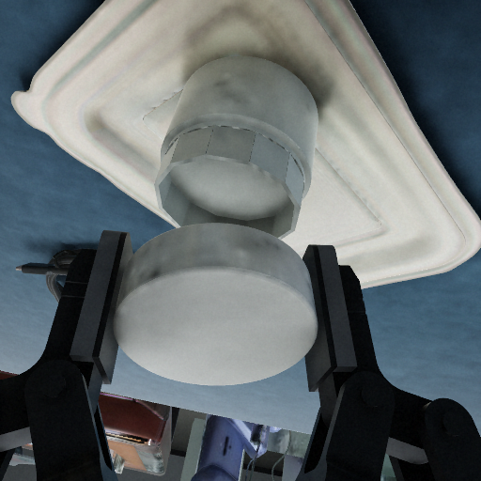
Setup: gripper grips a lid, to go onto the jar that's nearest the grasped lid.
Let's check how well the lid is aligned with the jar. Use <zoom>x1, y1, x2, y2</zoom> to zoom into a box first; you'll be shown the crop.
<zoom>100, 110, 390, 400</zoom>
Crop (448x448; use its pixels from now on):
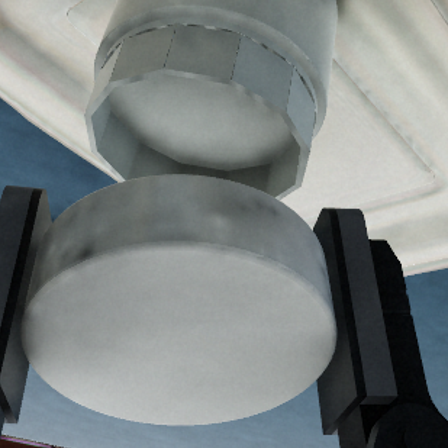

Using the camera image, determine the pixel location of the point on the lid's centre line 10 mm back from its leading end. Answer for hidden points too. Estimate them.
(180, 322)

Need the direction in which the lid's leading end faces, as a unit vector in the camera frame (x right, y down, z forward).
[-0.02, -0.70, 0.72]

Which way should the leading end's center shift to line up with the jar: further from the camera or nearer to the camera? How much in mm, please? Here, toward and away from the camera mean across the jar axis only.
1.6 mm nearer

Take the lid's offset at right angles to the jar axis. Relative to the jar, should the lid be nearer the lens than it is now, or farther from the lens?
Nearer

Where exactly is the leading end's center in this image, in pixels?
(182, 278)

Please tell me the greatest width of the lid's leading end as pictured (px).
289

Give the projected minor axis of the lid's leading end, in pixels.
185

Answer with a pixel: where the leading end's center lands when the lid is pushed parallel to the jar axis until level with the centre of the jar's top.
(208, 159)

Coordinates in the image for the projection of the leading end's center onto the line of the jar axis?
(167, 271)

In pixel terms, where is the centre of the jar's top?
(195, 151)

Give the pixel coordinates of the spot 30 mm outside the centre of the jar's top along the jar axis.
(165, 279)

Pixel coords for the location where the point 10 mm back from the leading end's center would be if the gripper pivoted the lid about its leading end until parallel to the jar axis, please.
(171, 327)

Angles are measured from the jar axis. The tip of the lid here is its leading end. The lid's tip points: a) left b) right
a

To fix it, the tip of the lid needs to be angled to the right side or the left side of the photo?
It needs to be angled to the right side.

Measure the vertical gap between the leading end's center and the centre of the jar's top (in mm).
28.2

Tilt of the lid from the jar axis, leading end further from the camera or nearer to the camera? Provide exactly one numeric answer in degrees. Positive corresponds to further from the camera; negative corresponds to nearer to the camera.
14.2

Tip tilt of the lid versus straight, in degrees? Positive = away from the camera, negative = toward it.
+14.2°
